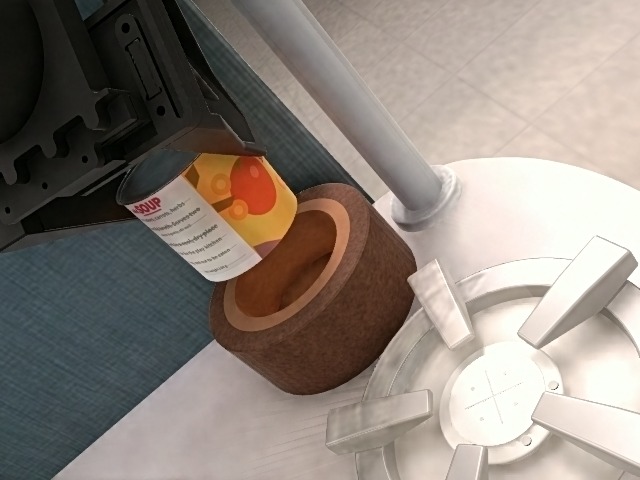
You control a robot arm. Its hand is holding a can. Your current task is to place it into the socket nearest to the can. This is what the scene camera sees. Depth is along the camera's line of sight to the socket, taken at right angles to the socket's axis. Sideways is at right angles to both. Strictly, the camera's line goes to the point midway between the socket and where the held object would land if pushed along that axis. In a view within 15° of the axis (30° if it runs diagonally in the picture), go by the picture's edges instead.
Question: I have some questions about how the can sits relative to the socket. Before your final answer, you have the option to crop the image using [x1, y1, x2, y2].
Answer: [110, 130, 410, 430]
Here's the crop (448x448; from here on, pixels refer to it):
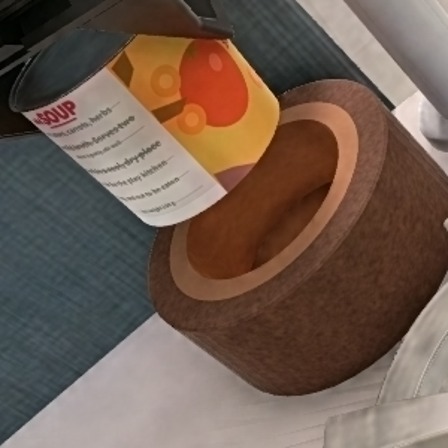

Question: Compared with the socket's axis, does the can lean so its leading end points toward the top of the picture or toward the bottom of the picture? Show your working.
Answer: Leading end at [206, 155]
50 mm back along its center line: [102, 45]
If it were straight, that would be at [95, 54]
The difference has a component of 11.1 px toward the top of the picture
At about 3.35 px/mm, that's 11.1 / 3.35 = 3.3 mm
Its tail end leans asin(3.3 / 50) = 4° that way, so its leading end points toward the bottom of the picture
Answer: down

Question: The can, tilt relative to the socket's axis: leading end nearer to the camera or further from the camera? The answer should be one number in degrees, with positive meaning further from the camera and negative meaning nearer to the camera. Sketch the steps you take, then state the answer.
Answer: If it were straight, the can would be seen about 63° from end-on
It's seen about 65° from end-on
Its tail end leans 65 - 63 = 2° further from the camera, so its leading end points nearer to the camera
Answer: -2

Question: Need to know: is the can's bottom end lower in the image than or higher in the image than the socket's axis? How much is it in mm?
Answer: lower, 1.8 mm

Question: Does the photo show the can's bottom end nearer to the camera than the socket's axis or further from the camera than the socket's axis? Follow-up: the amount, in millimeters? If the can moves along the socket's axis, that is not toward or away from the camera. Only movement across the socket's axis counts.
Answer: further, 2.7 mm

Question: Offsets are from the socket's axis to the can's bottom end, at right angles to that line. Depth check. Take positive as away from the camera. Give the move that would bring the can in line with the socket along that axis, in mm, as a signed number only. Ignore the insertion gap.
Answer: -2.7
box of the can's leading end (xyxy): [137, 90, 279, 226]
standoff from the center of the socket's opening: 23.7 mm
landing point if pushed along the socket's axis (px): [253, 197]
